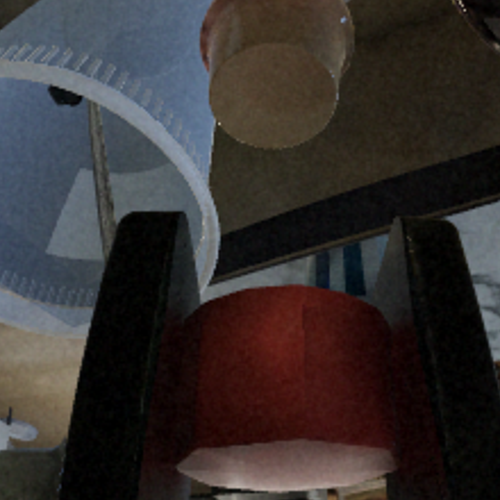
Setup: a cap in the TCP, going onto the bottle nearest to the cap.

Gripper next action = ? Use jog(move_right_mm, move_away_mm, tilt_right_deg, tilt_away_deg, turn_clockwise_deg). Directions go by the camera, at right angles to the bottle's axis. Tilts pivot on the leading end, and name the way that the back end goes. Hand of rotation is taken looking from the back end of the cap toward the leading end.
jog(-2.5, -10.9, 0, -5, 0)
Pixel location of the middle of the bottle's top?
(272,99)
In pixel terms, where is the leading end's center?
(285,343)
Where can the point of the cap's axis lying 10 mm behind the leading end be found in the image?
(286,428)
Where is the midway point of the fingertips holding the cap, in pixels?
(283,265)
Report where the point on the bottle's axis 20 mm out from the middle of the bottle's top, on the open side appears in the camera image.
(266,192)
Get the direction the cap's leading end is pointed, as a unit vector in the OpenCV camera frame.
[-0.06, -0.89, 0.45]
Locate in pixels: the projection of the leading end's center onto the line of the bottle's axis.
(262,284)
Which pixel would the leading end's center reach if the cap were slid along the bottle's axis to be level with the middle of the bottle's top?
(286,159)
